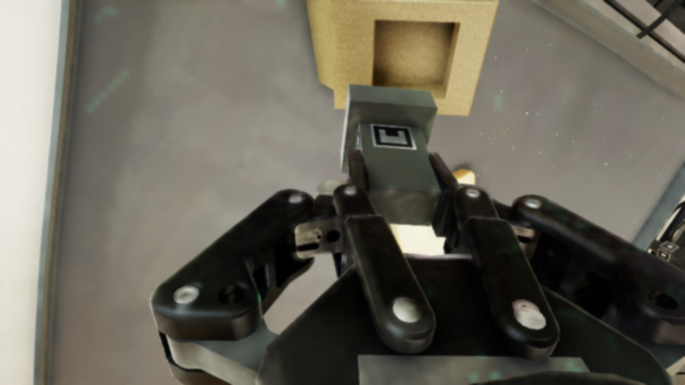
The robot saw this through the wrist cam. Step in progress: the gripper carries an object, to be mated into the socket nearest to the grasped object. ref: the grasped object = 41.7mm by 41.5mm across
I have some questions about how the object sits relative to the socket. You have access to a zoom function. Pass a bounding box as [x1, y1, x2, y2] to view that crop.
[260, 0, 550, 290]
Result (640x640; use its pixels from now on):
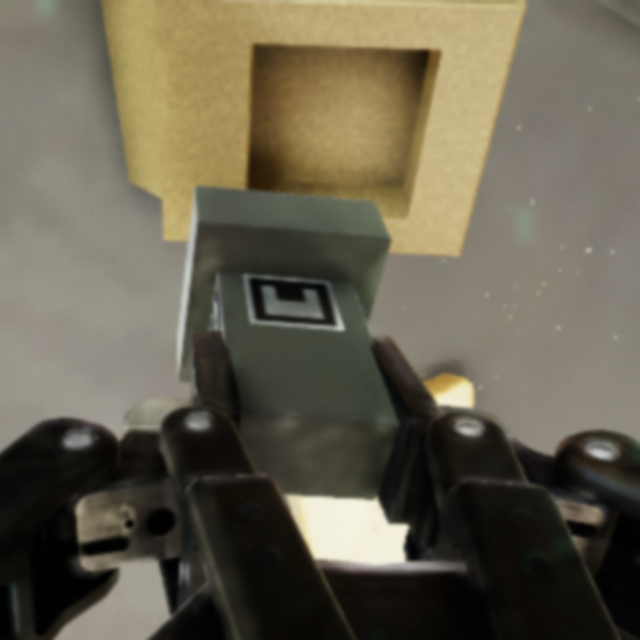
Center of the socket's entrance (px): (334,136)
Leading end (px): (270,273)
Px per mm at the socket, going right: 4.0
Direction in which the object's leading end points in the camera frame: [-0.02, -0.64, 0.77]
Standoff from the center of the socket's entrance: 3.6 cm
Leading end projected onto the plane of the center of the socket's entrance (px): (276,198)
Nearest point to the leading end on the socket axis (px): (336,208)

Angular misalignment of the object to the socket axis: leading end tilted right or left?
Left

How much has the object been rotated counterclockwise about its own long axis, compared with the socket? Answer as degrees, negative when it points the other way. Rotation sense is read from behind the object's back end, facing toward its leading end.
-6

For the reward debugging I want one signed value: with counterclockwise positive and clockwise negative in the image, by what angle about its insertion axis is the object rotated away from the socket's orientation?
-6°

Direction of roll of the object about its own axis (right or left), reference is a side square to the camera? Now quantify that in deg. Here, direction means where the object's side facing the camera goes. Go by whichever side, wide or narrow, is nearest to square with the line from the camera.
20 degrees right

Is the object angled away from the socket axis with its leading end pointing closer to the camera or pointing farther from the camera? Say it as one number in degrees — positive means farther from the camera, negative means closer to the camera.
5

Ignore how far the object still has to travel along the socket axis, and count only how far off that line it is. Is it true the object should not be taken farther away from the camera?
Yes

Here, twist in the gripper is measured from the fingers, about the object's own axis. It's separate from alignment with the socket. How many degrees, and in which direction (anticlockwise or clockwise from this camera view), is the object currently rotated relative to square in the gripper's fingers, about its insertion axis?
3°, clockwise
